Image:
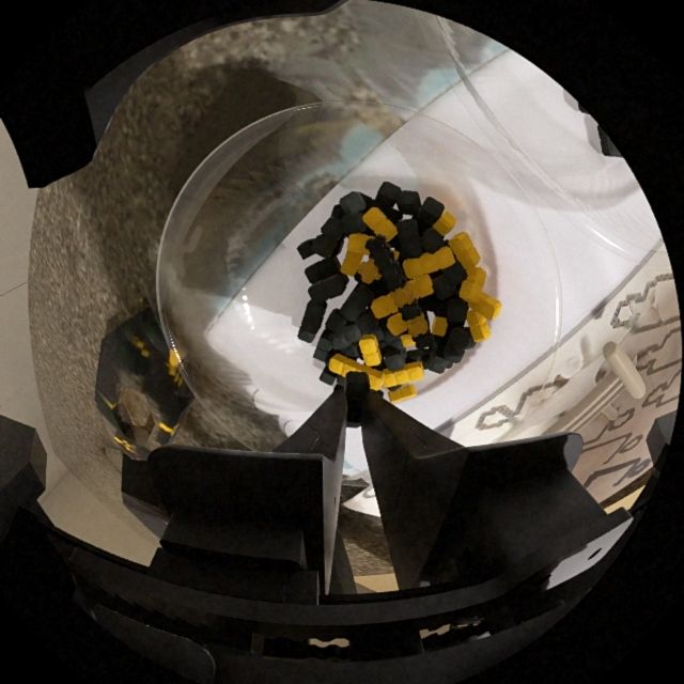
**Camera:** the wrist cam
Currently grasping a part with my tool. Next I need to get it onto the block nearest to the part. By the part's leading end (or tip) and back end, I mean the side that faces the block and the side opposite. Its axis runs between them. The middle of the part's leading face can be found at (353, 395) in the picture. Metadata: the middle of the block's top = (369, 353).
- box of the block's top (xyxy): [358, 339, 380, 367]
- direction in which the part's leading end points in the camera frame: [-0.04, -0.51, 0.86]
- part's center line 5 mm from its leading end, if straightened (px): (350, 403)
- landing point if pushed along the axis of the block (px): (365, 354)
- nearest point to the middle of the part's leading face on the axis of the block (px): (357, 394)
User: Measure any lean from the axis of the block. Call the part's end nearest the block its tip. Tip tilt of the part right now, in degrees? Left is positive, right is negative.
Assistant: +15°
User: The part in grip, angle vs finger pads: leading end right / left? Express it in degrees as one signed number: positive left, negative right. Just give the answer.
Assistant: 0
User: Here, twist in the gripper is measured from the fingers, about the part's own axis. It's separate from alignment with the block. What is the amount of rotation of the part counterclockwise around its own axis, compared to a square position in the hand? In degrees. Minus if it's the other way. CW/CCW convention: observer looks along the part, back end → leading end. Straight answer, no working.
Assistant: -5
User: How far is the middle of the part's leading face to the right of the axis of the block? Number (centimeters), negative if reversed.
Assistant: -0.17
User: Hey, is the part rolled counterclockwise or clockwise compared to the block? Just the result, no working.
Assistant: clockwise
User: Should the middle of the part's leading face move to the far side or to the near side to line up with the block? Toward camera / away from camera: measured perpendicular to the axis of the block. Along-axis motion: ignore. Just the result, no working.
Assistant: near side
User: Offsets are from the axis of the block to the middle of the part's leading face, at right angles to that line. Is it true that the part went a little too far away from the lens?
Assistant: Yes
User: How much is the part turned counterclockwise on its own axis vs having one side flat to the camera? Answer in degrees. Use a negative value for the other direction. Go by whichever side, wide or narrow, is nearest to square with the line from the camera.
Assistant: -13
